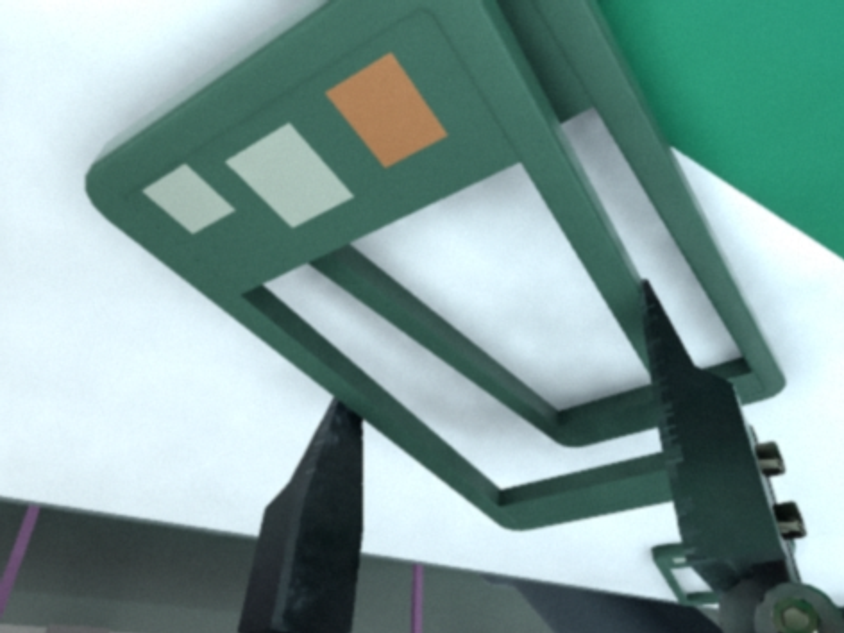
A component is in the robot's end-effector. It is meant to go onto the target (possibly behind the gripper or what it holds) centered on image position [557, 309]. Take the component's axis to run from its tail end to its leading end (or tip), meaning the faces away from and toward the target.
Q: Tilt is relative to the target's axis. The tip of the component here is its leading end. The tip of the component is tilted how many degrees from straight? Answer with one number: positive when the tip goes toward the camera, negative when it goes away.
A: -7°
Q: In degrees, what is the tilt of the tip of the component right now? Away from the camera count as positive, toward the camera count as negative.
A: +7°
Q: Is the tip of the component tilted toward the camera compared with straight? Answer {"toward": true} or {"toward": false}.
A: {"toward": false}
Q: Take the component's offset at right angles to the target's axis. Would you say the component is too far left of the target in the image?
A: Yes
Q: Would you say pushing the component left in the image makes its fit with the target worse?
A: Yes
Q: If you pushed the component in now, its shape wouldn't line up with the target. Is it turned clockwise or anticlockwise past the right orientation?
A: It's turned clockwise past it.
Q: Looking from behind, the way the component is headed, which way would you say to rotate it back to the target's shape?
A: Counterclockwise.
